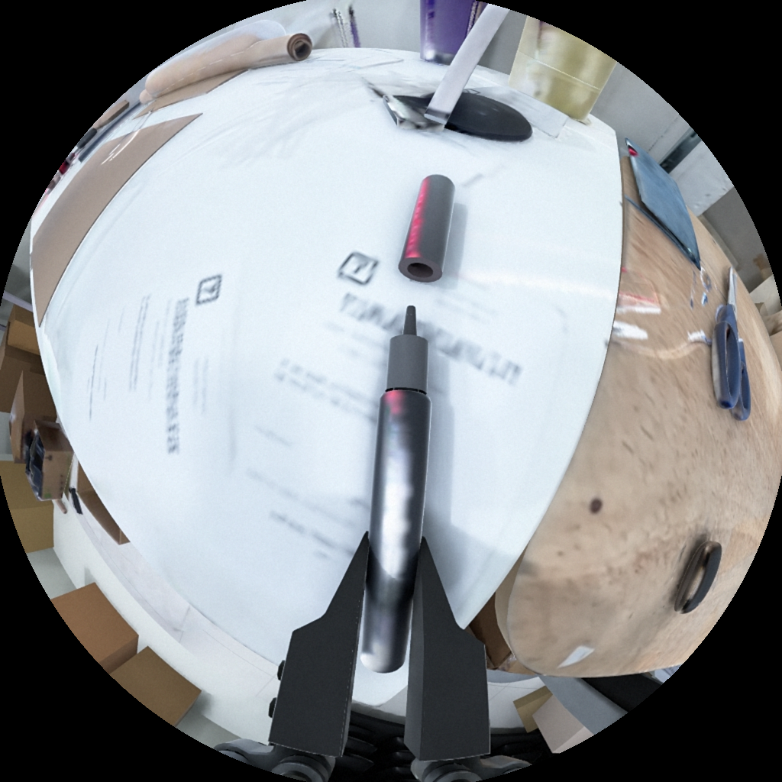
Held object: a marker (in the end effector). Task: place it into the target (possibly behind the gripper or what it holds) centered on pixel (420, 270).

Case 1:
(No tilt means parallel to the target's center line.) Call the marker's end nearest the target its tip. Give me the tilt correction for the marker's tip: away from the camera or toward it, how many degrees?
Toward the camera, 6°
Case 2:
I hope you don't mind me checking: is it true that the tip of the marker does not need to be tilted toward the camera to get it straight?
No
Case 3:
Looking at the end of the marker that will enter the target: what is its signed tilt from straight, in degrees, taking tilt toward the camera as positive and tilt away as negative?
-6°
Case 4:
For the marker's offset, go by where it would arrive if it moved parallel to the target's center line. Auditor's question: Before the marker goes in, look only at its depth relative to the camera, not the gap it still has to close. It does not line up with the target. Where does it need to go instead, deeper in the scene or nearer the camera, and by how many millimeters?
Deeper in the scene, 2.1 mm
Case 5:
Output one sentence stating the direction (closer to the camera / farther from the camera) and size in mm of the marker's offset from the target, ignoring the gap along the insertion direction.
The marker is 2.1 mm closer to the camera.
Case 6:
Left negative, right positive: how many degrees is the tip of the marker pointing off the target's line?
-8°
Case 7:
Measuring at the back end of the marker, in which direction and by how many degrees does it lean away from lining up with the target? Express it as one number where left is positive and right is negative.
-8°
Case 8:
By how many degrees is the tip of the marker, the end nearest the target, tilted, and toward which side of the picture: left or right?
8° to the left
